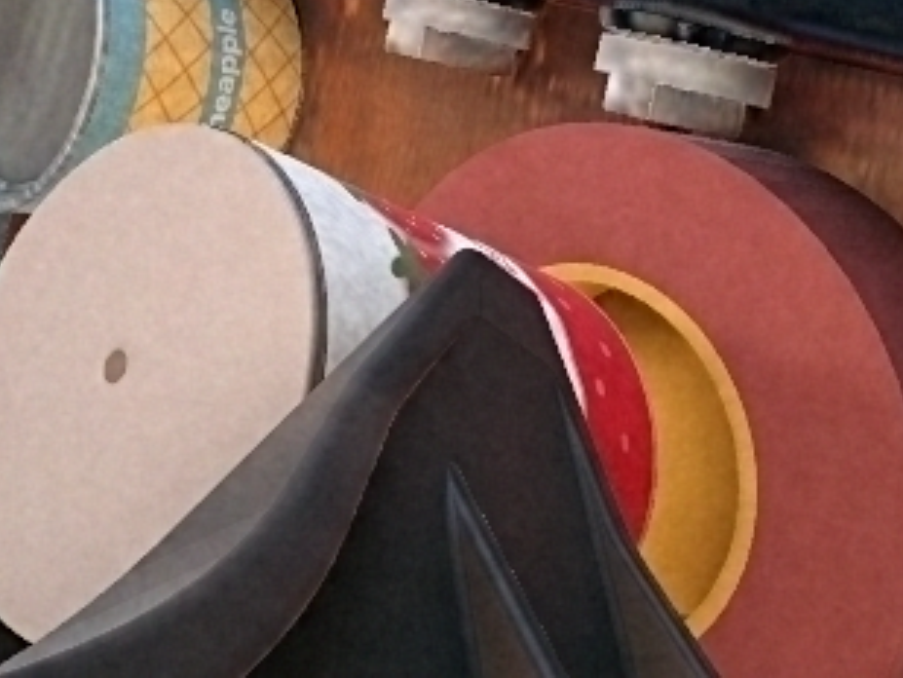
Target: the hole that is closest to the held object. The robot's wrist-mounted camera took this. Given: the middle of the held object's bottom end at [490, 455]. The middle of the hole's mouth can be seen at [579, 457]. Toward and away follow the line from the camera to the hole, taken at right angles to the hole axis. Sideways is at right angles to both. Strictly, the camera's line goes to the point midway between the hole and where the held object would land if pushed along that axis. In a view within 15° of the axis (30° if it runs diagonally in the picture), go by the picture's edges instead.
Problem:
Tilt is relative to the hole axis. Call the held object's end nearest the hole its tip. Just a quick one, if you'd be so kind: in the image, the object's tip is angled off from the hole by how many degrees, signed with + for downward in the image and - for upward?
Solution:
+12°
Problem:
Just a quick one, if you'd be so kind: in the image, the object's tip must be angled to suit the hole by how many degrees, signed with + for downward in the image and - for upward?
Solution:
-12°
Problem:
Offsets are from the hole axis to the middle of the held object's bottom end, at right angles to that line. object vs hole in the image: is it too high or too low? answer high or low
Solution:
high
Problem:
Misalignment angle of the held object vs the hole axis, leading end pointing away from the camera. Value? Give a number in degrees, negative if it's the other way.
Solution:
+7
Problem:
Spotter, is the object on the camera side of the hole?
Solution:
Yes
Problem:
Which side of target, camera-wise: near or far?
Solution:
Near.
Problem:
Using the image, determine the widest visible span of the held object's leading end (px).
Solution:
399
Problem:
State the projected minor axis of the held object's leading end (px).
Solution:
317
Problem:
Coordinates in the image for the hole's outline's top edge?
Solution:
[543, 284]
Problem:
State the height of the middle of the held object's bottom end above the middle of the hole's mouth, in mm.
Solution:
28.7
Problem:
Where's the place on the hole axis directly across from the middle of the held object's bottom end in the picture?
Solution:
[452, 481]
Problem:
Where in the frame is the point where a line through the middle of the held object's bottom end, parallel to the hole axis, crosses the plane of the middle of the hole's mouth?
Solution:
[615, 434]
